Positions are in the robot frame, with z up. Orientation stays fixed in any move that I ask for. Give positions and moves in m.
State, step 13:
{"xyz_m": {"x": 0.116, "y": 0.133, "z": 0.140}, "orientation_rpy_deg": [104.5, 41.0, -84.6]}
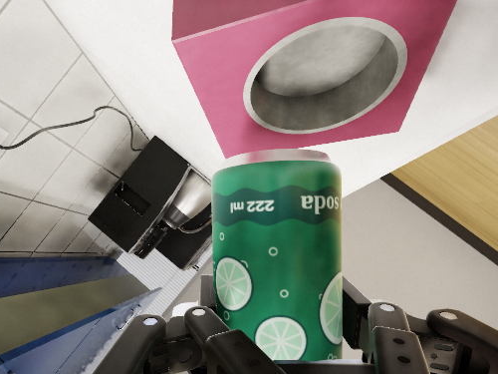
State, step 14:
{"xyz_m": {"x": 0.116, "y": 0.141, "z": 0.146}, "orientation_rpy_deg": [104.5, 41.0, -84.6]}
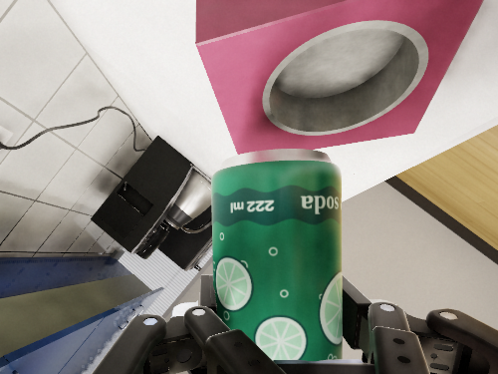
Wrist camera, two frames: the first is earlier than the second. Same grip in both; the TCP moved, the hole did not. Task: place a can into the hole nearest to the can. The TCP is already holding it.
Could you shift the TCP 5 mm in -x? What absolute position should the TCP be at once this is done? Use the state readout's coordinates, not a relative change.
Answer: {"x": 0.111, "y": 0.141, "z": 0.146}
